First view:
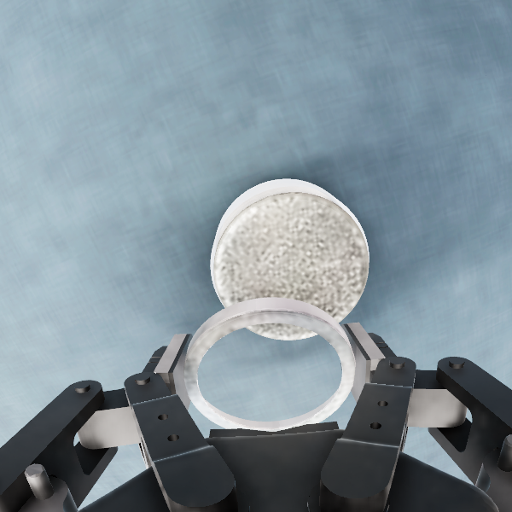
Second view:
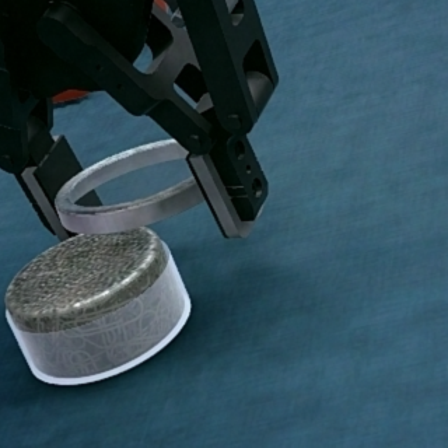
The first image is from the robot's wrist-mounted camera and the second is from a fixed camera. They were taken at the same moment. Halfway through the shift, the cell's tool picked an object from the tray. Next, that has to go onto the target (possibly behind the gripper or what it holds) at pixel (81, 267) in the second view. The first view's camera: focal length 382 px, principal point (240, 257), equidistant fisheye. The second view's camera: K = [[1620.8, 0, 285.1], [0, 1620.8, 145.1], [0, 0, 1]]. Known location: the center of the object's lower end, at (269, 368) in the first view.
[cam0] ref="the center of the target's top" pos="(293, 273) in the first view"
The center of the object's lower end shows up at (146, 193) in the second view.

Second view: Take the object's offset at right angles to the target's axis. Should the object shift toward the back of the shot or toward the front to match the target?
Toward the front
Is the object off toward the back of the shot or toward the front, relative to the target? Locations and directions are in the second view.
Toward the back
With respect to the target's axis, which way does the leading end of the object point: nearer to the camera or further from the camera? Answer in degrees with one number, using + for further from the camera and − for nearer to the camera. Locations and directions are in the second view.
-4
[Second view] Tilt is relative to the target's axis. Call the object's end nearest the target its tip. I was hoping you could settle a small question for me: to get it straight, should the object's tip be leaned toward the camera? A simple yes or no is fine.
No
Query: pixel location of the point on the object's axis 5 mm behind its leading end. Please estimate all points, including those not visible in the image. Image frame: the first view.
(269, 377)
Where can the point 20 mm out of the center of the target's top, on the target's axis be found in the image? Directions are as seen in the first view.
(301, 296)
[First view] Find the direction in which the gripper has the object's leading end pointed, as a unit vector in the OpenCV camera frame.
[0.02, -0.41, 0.91]
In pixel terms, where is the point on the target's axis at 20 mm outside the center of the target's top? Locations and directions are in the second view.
(58, 216)
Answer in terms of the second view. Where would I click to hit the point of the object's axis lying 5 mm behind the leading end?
(142, 180)
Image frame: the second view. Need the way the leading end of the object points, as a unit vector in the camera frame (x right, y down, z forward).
[0.27, 0.91, 0.32]
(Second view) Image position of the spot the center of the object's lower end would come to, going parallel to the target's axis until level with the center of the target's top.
(153, 209)
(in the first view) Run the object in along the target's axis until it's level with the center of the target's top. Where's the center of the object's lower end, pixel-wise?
(268, 359)
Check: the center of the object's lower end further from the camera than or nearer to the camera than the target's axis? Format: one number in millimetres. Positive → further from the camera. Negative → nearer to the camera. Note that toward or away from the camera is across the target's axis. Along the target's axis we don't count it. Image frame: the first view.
34
